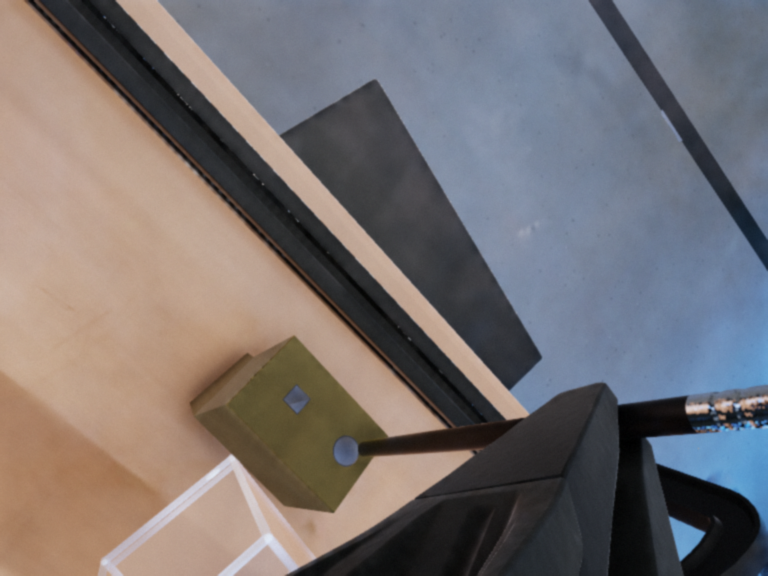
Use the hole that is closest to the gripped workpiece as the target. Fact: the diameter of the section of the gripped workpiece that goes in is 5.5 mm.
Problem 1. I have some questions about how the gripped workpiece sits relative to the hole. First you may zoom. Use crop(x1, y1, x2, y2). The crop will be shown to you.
crop(290, 390, 400, 500)
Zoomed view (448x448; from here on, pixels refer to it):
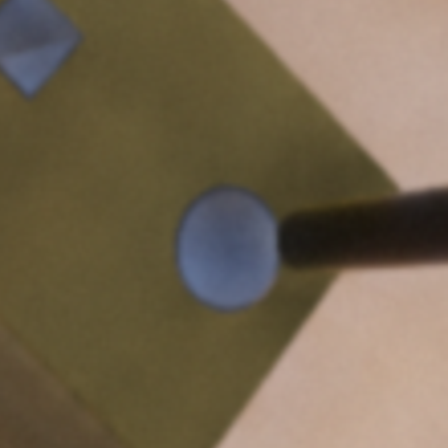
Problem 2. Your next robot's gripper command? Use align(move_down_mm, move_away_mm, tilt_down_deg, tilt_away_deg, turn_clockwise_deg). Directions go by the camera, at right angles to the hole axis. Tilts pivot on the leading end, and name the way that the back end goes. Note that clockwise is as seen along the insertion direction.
align(0.2, -1.7, 1, -1, 0)
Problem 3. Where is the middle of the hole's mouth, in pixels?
[228, 248]
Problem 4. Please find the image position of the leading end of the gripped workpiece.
[295, 241]
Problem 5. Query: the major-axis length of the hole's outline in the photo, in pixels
117
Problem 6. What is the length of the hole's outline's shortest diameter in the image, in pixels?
98
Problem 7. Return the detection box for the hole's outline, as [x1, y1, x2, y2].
[179, 190, 277, 306]
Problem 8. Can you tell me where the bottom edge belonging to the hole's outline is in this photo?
[231, 307]
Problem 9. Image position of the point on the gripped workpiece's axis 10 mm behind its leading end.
[364, 234]
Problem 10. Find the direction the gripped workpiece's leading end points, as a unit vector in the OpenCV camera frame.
[-0.53, 0.30, 0.79]
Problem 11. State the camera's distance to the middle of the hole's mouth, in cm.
17.8 cm
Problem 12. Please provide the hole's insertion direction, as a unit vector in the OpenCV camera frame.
[-0.53, 0.28, 0.80]
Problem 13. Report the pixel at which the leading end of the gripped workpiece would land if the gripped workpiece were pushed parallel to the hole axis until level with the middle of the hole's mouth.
[247, 244]
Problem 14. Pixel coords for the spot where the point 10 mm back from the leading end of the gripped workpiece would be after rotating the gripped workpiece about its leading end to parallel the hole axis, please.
[363, 236]
